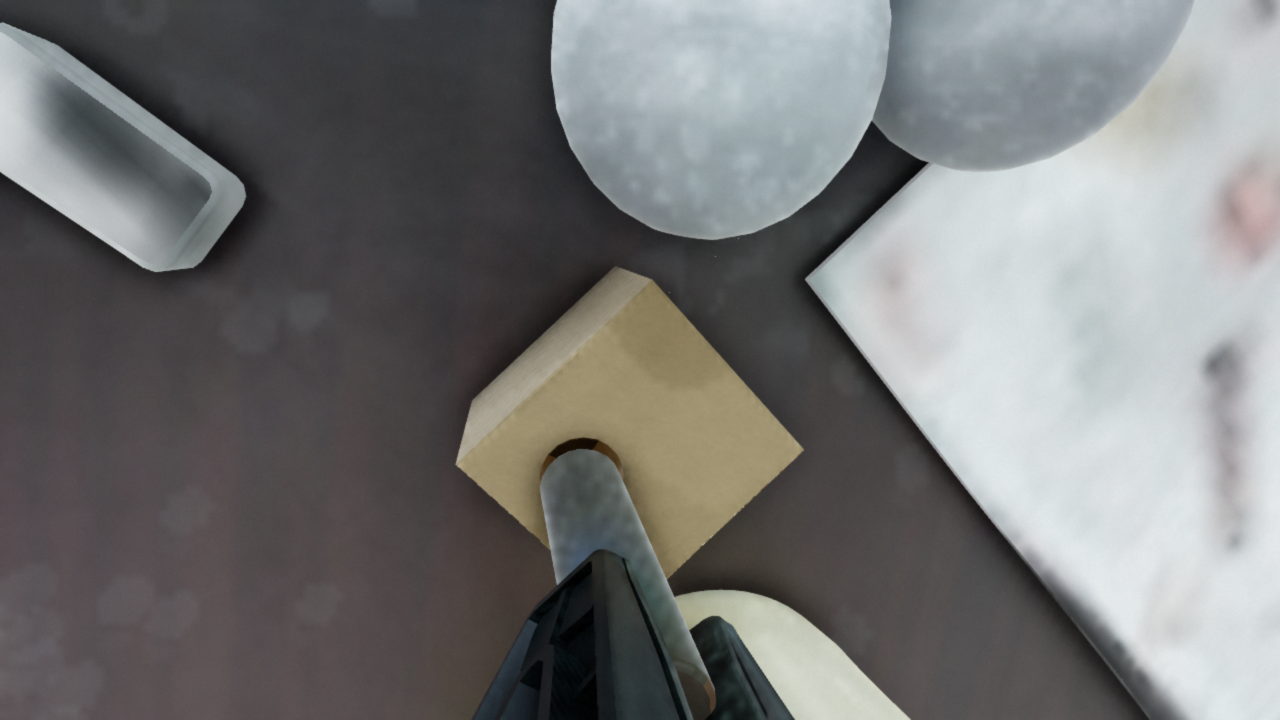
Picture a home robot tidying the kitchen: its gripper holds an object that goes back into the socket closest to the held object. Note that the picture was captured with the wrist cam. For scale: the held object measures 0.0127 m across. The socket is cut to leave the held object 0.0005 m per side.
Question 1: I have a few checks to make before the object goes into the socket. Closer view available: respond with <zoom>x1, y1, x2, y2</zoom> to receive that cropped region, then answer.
<zoom>470, 420, 640, 590</zoom>
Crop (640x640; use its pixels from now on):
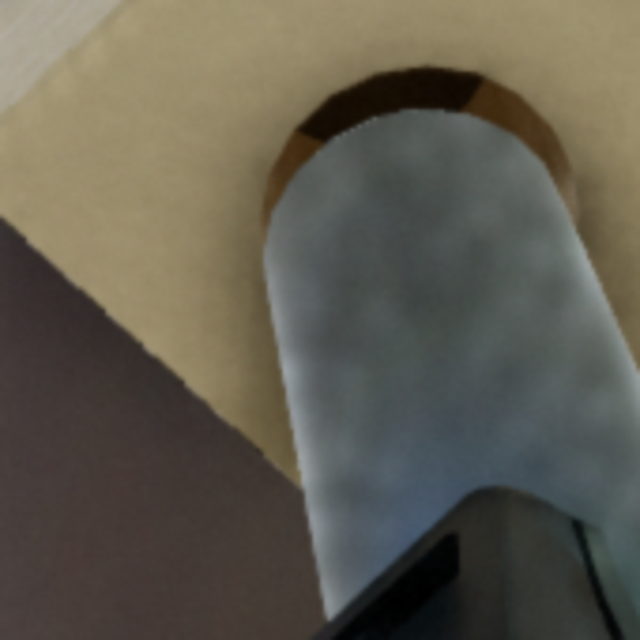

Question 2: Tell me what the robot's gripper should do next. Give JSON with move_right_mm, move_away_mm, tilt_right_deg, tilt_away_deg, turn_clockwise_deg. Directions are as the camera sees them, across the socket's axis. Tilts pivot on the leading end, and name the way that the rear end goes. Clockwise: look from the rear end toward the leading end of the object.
{"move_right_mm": 0.5, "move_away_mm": 0.2, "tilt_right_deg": -1, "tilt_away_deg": -6, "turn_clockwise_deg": 0}
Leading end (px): (414, 241)
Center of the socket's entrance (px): (421, 219)
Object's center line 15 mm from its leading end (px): (471, 427)
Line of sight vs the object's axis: 28°
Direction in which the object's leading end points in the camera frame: [-0.22, -0.28, 0.93]
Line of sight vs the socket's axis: 22°
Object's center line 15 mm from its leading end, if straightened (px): (452, 393)
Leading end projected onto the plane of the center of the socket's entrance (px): (408, 217)
